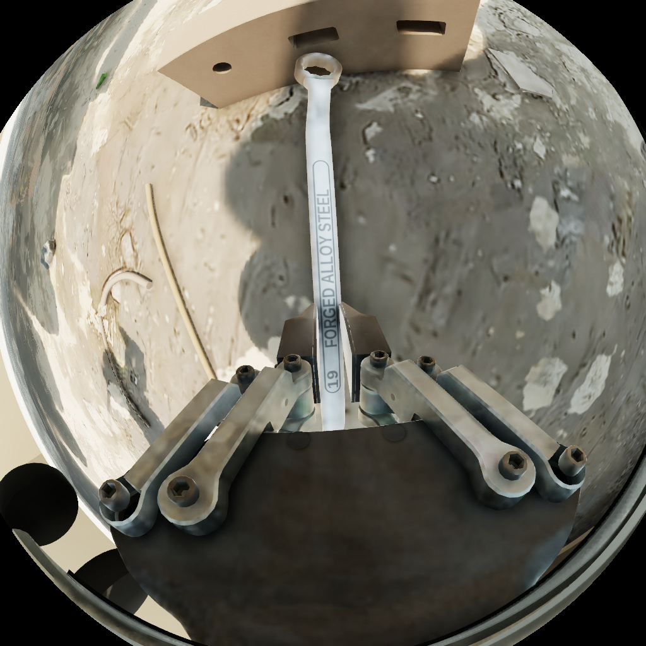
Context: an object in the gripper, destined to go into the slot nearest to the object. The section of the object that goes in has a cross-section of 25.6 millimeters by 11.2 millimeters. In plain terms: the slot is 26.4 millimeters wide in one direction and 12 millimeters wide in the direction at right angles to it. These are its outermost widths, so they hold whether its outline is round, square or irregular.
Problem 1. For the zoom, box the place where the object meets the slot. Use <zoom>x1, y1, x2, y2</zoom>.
<zoom>260, 10, 430, 180</zoom>
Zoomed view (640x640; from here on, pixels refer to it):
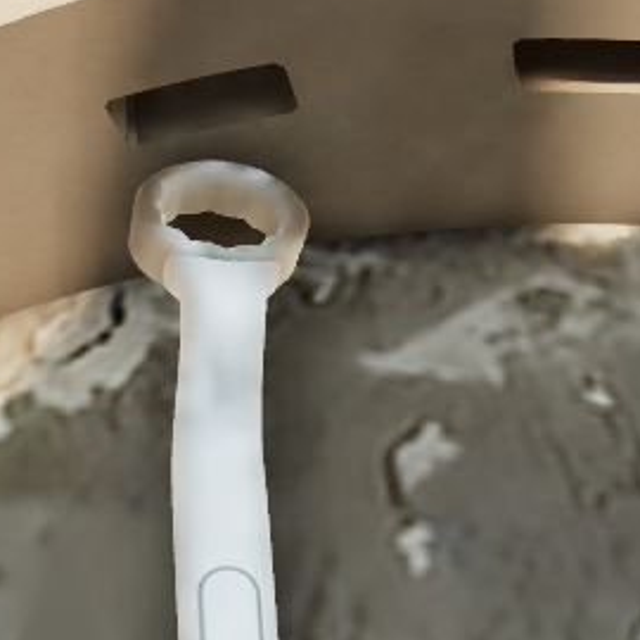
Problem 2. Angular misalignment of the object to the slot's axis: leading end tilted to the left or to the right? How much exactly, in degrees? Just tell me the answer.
0°
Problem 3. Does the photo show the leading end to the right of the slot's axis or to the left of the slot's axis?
Right
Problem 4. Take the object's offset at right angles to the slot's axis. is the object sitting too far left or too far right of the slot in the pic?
too far right
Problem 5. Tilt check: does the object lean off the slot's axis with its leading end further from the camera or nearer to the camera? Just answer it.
Further
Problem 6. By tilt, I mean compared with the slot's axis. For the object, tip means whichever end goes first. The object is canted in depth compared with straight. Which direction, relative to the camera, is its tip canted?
Away from the camera
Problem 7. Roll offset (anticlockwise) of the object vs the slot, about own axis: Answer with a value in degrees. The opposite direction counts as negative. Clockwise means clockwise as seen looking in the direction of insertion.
-25
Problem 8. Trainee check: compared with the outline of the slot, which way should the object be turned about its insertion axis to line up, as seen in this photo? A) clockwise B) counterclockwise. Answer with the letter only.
B
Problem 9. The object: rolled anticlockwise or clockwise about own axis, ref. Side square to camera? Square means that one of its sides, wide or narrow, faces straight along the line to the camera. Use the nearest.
Clockwise
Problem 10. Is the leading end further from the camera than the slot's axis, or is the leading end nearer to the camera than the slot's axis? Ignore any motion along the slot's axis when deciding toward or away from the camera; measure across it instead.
Further
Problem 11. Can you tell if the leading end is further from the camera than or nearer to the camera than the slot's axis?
Further
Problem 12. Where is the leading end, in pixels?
(214, 180)
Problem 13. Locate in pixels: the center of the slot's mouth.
(202, 104)
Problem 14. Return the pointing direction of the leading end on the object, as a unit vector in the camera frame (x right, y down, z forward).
[-0.05, -0.98, -0.17]
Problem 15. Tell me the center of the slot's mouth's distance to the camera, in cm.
17.2 cm
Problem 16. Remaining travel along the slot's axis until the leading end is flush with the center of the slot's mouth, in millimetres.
5.1 mm
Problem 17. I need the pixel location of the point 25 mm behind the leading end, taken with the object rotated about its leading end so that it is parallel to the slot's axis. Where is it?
(223, 287)
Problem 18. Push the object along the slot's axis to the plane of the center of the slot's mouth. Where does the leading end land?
(212, 160)
